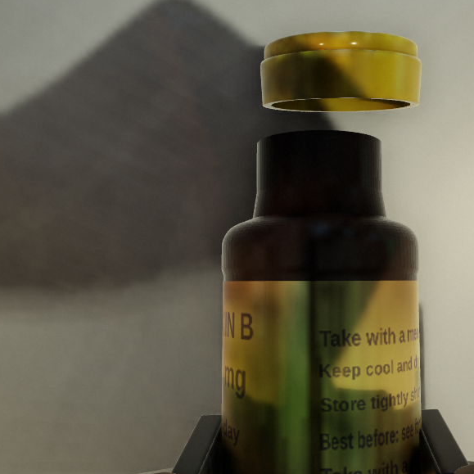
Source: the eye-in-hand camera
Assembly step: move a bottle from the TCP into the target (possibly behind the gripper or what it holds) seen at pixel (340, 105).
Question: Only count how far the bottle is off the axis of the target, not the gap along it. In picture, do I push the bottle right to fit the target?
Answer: Yes

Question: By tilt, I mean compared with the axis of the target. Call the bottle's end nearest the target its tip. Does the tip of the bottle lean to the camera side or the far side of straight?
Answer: It leans to the far side, by 11°.

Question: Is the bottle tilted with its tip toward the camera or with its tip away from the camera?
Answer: It's tilted 11° with its tip away from the camera.
